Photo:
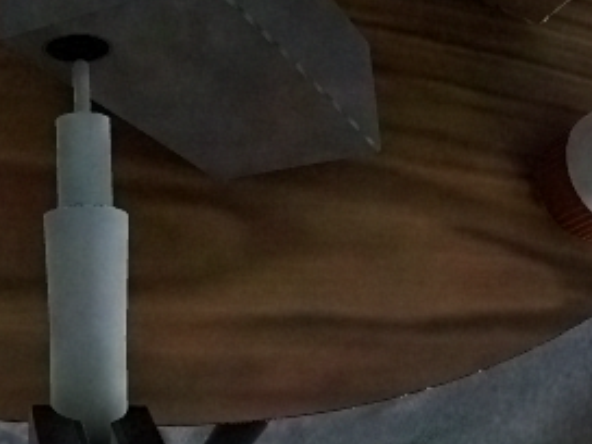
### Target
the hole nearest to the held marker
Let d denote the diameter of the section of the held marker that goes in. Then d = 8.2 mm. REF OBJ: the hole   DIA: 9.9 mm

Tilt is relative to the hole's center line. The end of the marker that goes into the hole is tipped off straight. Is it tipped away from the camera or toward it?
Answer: toward
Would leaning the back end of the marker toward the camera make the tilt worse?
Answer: No
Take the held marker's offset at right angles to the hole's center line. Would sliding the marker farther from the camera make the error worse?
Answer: Yes
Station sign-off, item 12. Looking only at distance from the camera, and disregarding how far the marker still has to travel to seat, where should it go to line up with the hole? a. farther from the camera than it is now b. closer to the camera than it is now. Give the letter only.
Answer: b
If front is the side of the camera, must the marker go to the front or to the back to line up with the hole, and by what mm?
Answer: To the front, 1.8 mm.
